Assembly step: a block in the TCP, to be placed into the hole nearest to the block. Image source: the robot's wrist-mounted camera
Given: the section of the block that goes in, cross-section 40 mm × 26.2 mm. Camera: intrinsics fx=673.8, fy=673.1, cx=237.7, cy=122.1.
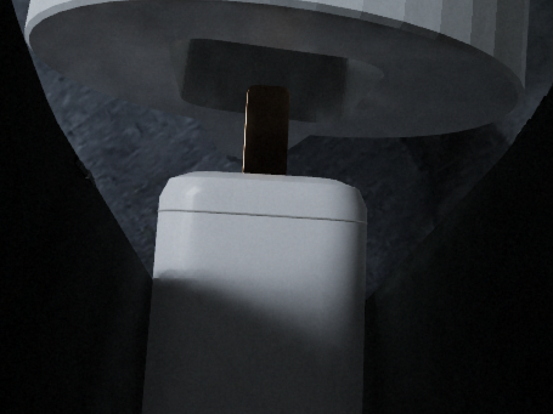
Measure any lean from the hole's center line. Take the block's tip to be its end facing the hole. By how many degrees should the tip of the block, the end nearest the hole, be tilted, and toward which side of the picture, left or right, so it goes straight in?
4° to the right
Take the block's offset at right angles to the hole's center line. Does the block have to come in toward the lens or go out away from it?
out
